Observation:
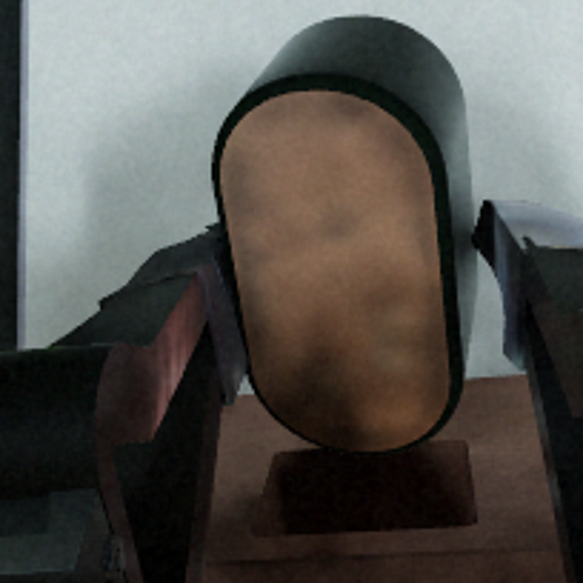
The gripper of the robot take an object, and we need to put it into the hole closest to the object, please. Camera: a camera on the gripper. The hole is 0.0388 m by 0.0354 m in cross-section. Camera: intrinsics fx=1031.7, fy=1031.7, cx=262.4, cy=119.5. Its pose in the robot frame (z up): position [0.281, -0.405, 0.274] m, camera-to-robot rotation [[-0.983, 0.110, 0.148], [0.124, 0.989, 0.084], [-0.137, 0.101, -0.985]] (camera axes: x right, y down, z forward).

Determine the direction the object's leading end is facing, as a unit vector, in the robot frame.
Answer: [0.02, 0.96, -0.27]
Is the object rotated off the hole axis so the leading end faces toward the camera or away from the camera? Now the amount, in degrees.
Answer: away, 16°
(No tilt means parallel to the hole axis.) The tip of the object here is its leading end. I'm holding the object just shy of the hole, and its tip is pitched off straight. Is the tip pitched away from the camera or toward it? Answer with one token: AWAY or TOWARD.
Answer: AWAY
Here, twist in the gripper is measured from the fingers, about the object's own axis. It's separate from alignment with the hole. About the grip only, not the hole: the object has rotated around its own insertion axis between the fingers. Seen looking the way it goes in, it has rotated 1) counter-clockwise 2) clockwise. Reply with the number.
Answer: 2
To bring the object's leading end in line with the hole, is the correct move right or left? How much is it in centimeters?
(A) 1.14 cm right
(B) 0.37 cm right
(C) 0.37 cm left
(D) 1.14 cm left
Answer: C
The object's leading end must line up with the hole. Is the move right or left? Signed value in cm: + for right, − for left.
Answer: -0.37
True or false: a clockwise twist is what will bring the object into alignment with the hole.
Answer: False
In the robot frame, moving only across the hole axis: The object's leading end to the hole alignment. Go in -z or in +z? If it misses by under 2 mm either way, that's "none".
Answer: none
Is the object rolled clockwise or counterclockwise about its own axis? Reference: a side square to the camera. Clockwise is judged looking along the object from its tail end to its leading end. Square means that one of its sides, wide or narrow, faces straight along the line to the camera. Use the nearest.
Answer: clockwise
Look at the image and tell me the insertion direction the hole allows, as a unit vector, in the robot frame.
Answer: [0.00, 1.00, 0.00]
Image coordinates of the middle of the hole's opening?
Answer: (366, 484)
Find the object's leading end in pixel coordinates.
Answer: (376, 399)
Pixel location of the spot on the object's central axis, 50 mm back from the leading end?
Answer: (345, 149)
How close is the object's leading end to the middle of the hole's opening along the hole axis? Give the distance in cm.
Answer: 1.60 cm
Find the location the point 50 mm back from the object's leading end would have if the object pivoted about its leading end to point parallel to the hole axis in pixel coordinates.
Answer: (344, 129)
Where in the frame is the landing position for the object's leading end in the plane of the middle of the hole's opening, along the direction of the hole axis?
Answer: (386, 483)
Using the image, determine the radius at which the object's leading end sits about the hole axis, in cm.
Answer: 0.37 cm
